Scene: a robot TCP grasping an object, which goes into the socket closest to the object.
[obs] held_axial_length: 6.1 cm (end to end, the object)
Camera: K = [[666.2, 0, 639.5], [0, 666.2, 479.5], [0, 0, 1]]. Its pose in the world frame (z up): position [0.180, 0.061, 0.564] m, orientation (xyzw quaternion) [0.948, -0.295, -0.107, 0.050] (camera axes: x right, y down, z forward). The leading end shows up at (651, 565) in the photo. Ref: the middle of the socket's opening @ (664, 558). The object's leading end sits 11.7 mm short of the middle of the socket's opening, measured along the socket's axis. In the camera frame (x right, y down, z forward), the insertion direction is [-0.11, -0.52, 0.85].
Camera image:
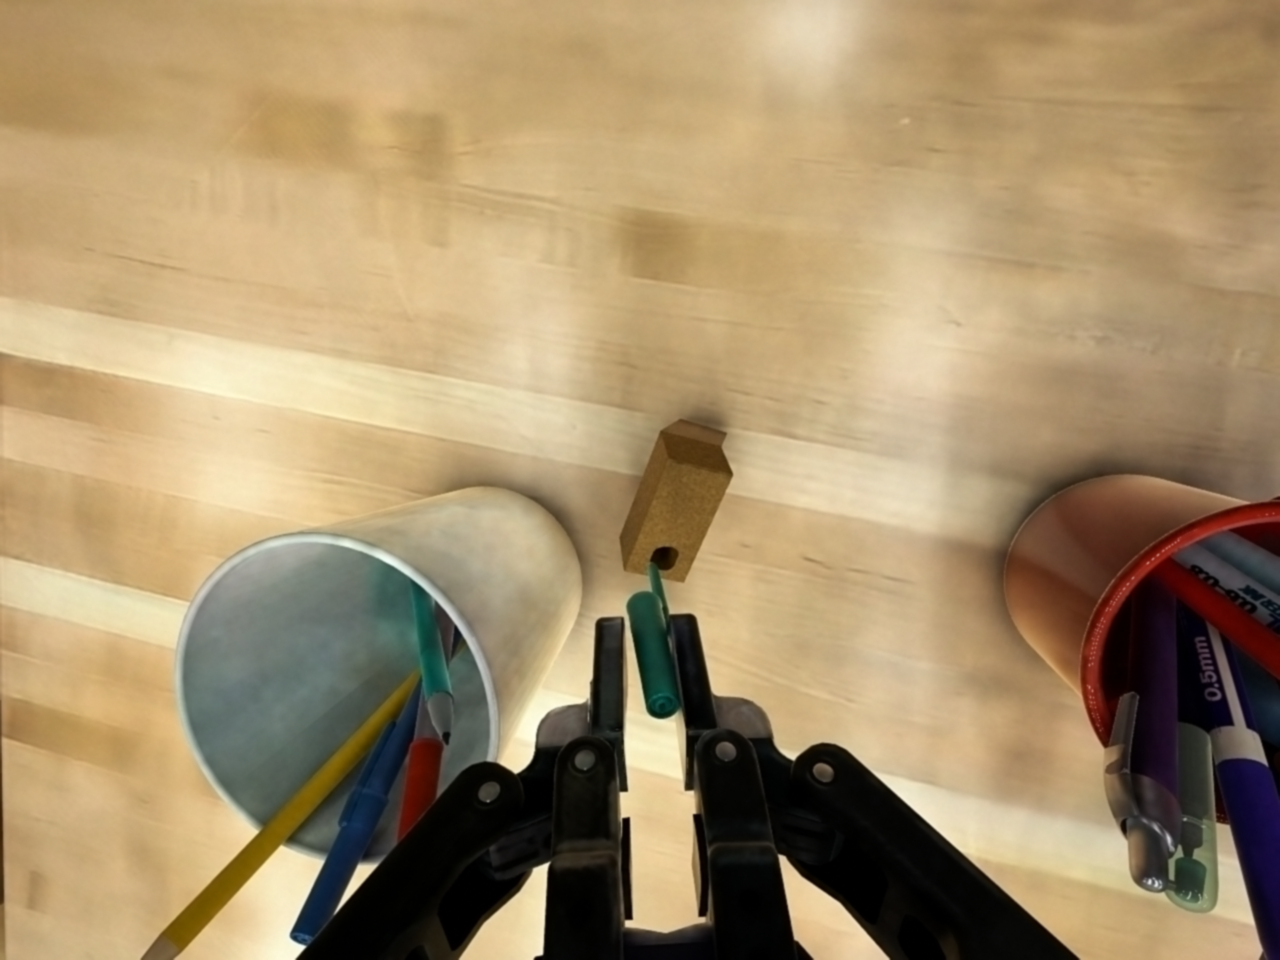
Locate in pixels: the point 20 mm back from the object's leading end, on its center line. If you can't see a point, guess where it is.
(659, 603)
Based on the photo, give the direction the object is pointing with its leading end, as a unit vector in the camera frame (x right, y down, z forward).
[-0.09, -0.41, 0.91]
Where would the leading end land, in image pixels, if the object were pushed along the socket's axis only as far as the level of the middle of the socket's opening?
(647, 543)
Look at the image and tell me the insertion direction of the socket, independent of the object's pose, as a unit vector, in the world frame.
[0.00, 0.46, -0.89]
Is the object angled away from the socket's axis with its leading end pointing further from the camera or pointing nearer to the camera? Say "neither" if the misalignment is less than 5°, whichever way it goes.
Further
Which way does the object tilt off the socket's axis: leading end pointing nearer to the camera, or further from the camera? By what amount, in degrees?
7° further
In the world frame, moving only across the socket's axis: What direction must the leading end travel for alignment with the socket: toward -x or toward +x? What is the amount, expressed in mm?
0.6 mm +x
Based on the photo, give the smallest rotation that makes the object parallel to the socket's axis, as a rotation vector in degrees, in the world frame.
[6, -3, -2]
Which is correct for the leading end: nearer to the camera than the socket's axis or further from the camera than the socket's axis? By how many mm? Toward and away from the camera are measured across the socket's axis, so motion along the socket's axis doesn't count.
7.5 mm nearer
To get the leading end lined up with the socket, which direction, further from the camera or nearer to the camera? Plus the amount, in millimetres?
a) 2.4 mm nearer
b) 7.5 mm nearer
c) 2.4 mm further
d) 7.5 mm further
d
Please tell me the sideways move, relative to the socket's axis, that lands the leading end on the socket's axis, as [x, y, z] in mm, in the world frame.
[0.6, -7.7, -4.0]
